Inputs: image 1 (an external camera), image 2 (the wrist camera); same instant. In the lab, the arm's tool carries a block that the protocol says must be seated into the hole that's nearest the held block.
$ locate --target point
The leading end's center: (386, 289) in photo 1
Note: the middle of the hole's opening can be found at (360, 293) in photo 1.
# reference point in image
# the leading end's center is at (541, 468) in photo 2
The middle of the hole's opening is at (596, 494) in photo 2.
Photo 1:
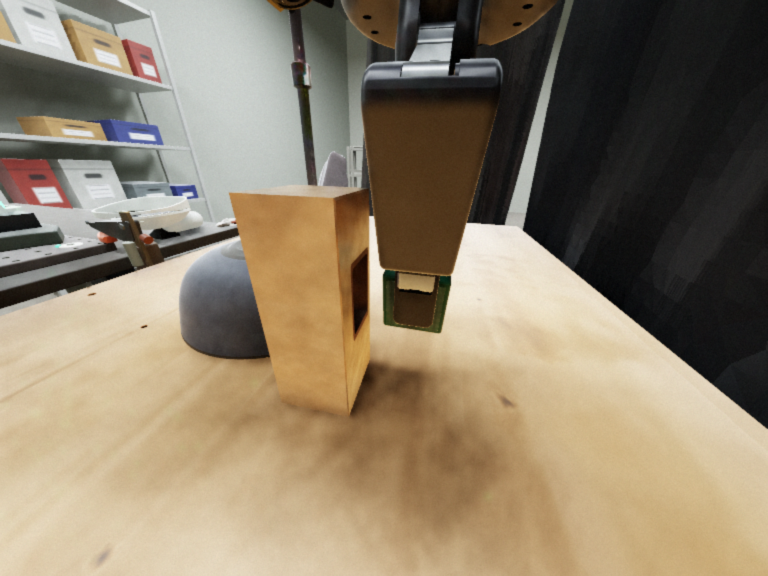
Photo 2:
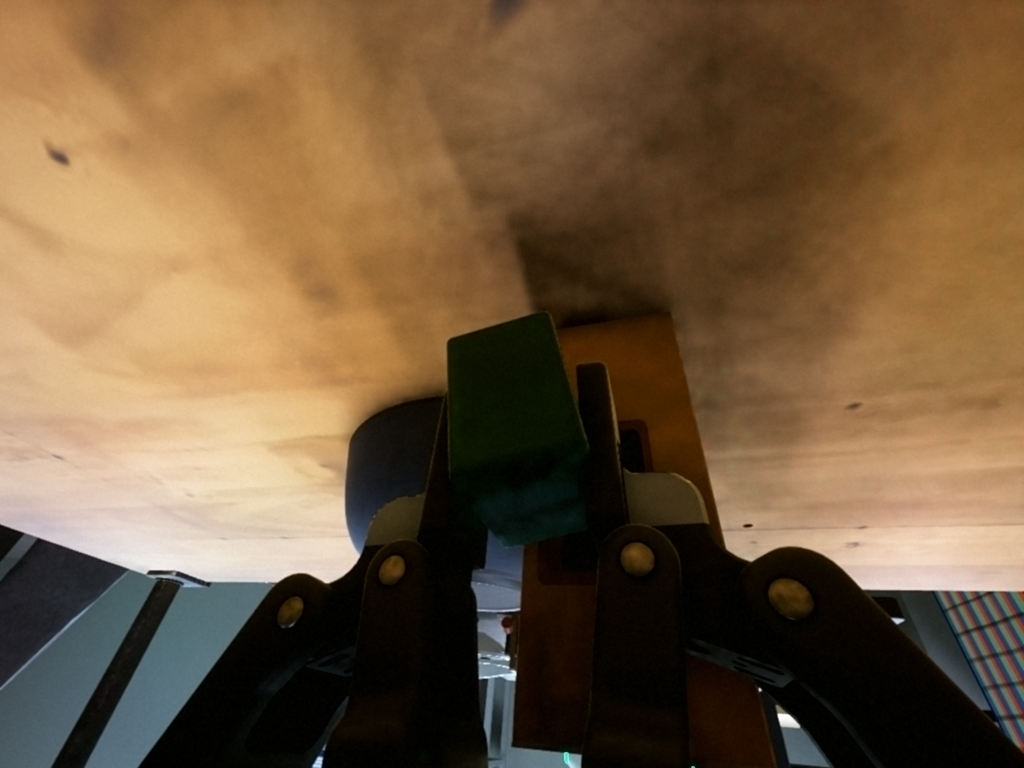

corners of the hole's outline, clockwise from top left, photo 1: (366, 252), (367, 310), (354, 335), (352, 269)
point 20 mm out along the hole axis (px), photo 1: (395, 297)
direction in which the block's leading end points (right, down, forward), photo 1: [-0.98, -0.13, 0.18]
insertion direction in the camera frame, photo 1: [-0.98, -0.11, 0.17]
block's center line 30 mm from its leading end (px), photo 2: (511, 399)
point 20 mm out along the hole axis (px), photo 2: (584, 458)
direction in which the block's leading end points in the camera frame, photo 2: [0.27, 0.63, 0.73]
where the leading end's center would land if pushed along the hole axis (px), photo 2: (552, 490)
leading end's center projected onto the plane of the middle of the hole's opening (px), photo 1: (366, 287)
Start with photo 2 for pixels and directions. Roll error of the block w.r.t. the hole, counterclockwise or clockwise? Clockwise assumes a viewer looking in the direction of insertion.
counterclockwise
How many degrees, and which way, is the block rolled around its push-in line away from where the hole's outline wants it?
11.7° counterclockwise.
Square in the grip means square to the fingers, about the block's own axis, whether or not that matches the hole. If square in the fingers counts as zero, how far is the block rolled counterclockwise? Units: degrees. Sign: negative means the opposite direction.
9.8
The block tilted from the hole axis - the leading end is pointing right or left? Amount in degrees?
left, 1.0 degrees
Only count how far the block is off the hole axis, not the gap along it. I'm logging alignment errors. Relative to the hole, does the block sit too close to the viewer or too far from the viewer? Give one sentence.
It sits too far from the viewer.
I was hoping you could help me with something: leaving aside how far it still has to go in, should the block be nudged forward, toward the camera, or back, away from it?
forward
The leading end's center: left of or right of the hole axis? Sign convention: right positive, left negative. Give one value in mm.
-11.0
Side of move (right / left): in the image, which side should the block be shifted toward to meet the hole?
Right
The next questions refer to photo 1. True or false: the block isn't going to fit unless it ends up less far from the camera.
True
